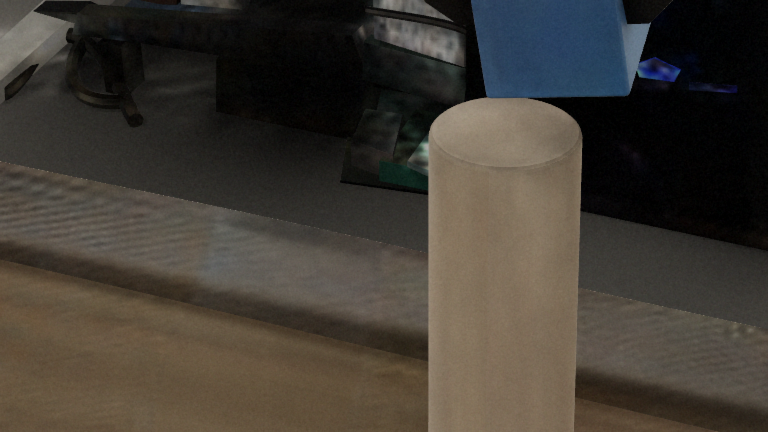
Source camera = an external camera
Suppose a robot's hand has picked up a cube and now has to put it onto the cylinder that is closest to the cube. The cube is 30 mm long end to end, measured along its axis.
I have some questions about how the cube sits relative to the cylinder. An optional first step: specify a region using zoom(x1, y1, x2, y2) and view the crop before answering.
zoom(330, 0, 760, 430)
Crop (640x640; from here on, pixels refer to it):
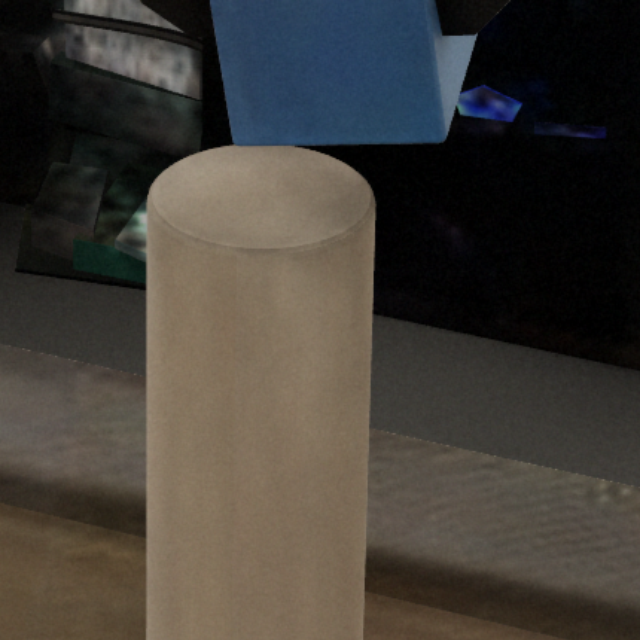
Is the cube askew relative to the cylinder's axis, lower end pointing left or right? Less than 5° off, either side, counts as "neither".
right
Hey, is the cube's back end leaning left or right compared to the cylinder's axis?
left
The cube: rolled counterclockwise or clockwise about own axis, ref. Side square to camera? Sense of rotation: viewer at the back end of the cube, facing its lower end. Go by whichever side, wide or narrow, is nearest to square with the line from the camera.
clockwise
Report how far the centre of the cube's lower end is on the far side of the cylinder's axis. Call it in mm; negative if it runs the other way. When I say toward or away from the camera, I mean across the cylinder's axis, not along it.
-8.4
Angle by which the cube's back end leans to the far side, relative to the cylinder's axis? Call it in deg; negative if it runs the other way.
-3
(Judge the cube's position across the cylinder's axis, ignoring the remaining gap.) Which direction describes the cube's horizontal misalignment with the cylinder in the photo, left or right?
Right
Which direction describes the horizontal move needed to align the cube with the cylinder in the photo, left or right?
Left
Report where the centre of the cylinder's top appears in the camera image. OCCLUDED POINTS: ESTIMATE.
(261, 193)
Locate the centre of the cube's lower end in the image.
(358, 87)
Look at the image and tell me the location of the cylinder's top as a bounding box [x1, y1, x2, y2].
[147, 140, 374, 249]
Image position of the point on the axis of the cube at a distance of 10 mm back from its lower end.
(348, 18)
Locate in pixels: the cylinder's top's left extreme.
(146, 191)
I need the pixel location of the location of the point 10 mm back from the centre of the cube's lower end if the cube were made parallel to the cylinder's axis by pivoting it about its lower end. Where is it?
(359, 16)
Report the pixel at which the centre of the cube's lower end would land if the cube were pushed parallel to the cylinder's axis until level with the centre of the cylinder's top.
(354, 227)
